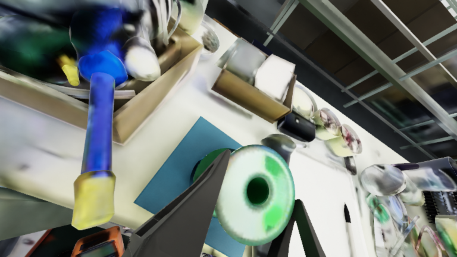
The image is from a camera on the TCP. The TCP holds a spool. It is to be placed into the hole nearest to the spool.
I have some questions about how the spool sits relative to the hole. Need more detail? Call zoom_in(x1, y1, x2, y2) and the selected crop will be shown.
zoom_in(170, 120, 300, 250)
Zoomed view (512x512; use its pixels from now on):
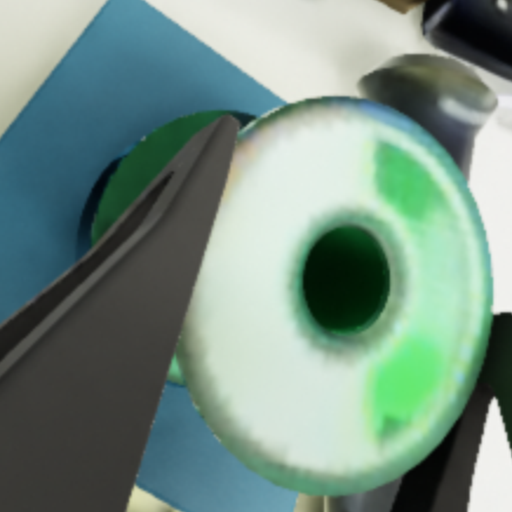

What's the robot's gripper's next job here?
Tilt the spool's back end 11° toward the top of the picture and 6° to the far side, pivoting on its leading end. Move the spool 0.7 mm to the near side. Then slide it straight in.

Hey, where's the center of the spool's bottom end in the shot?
(220, 240)

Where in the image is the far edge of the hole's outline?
(298, 220)

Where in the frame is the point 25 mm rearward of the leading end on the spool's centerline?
(253, 250)

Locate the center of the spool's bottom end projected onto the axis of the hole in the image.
(218, 241)

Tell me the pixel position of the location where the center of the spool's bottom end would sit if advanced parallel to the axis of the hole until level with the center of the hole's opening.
(200, 245)

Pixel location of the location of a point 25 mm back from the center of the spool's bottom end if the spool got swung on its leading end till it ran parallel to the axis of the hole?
(258, 230)

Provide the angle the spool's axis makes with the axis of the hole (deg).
12
